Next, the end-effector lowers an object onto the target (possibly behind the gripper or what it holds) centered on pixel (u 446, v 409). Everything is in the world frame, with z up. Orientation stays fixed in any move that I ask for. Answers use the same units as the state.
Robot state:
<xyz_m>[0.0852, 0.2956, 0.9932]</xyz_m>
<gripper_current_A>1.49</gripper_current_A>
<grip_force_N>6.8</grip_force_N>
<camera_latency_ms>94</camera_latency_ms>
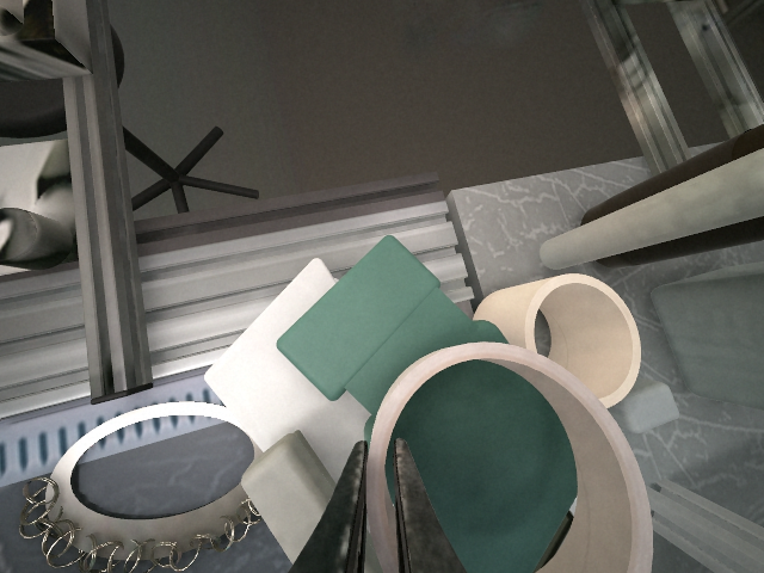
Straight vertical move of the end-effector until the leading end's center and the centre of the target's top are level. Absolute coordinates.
[0.0852, 0.2956, 0.9804]
